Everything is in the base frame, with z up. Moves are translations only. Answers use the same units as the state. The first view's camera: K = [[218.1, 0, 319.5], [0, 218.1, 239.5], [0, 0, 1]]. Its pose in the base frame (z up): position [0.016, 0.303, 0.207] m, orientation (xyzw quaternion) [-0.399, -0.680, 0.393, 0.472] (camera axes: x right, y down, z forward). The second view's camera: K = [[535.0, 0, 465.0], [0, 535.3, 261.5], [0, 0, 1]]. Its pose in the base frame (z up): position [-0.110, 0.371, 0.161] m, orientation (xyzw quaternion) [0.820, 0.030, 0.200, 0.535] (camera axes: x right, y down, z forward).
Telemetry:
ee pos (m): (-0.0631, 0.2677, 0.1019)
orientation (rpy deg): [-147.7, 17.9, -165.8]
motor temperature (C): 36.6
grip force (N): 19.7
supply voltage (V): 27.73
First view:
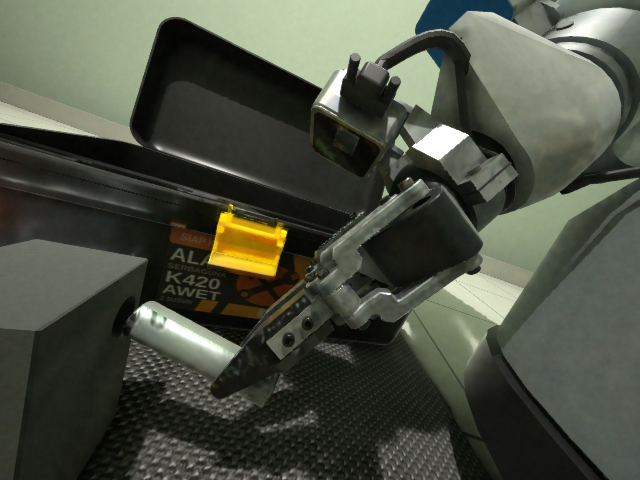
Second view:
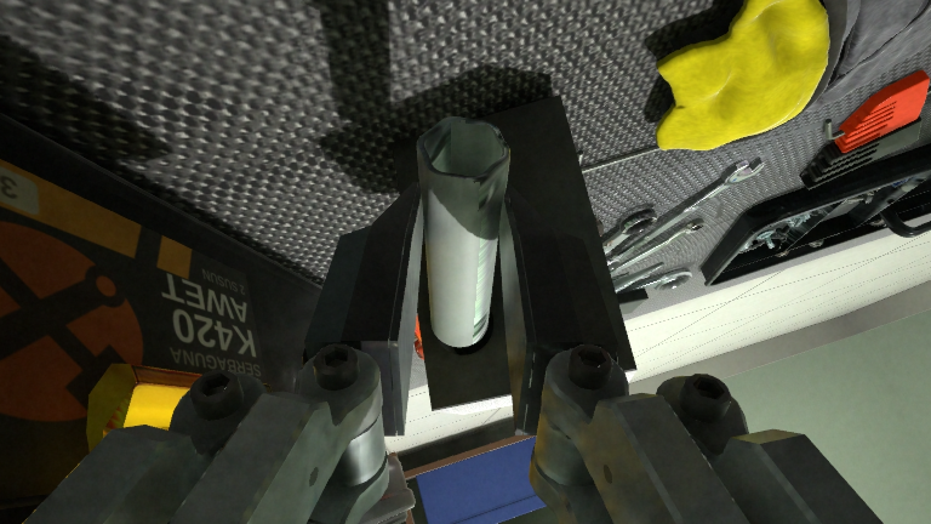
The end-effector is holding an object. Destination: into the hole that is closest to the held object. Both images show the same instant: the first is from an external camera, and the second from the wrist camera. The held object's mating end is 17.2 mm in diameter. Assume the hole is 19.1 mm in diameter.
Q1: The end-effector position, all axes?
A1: (-0.0631, 0.2677, 0.1019)
